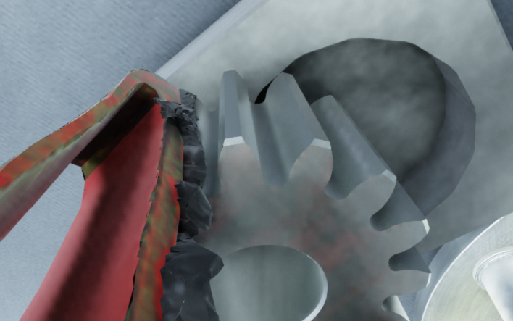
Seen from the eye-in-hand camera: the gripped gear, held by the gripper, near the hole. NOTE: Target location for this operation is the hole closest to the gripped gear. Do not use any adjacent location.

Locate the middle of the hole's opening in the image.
(355,154)

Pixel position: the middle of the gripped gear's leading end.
(250,186)

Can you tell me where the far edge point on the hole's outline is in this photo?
(358,240)

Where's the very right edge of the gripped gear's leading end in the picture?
(367,165)

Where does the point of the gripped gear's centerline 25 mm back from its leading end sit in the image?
(263,291)

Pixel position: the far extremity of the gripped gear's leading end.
(268,273)

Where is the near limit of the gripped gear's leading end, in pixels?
(226,69)

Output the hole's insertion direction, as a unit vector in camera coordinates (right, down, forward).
[0.02, -0.53, 0.85]

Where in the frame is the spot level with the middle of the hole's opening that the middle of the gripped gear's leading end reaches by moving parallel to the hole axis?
(253,159)

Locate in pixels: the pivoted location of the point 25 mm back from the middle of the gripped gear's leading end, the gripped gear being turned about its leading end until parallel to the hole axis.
(239,301)

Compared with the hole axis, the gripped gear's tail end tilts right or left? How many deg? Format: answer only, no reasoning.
right, 7°

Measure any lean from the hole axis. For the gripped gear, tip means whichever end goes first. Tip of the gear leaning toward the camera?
No
